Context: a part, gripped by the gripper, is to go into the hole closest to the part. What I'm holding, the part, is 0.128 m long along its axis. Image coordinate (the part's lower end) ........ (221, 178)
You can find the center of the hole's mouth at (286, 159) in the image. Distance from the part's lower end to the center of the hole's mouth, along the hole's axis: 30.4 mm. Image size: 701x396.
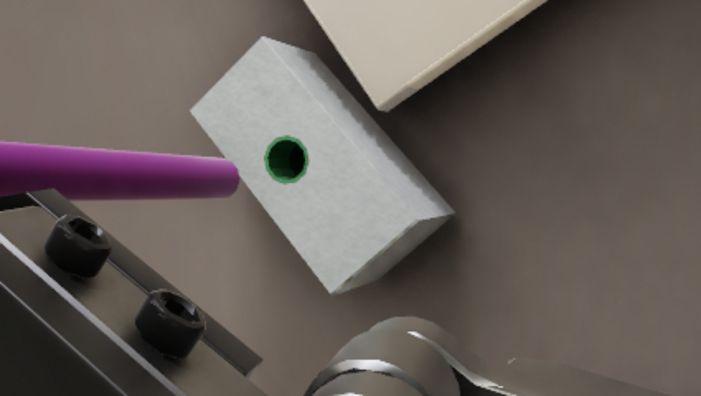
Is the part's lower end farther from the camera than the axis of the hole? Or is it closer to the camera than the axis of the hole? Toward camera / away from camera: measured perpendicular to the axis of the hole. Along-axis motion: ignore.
Farther
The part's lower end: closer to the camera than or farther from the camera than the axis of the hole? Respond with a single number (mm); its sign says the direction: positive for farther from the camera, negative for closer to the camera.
+2
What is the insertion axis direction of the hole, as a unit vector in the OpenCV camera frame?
[0.49, 0.11, 0.87]
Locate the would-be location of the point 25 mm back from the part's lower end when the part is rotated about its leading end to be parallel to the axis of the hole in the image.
(160, 179)
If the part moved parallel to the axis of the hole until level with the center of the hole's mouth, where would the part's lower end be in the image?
(279, 177)
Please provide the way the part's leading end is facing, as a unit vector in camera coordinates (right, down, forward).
[0.48, 0.13, 0.87]
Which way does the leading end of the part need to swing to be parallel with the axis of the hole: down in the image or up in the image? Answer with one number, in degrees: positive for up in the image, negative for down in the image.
+1
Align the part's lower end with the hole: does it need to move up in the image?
Yes
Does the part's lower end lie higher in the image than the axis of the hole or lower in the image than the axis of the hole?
Lower
